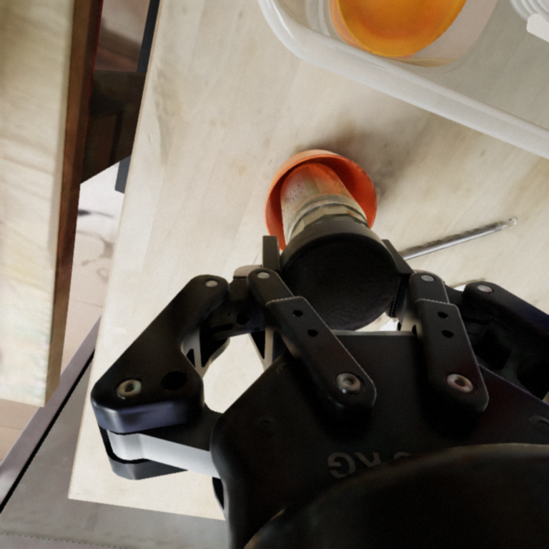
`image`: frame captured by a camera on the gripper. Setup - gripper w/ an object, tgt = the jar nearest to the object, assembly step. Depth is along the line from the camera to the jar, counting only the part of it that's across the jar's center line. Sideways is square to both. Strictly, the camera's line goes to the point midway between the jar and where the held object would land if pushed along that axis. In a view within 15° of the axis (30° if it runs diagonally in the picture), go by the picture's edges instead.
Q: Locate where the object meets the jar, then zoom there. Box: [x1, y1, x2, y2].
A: [230, 150, 440, 360]
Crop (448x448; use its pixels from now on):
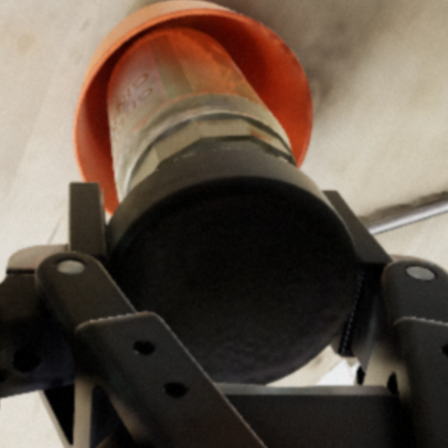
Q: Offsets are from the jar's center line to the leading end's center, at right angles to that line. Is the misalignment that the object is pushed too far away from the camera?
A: No
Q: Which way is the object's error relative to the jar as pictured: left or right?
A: Left
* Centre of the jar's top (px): (221, 218)
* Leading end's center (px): (216, 258)
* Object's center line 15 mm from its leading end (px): (231, 297)
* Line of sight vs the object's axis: 32°
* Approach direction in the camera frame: [-0.04, -0.50, 0.87]
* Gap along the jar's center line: 27 mm
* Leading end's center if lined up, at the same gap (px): (246, 275)
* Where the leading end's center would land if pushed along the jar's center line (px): (195, 202)
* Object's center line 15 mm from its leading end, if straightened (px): (232, 297)
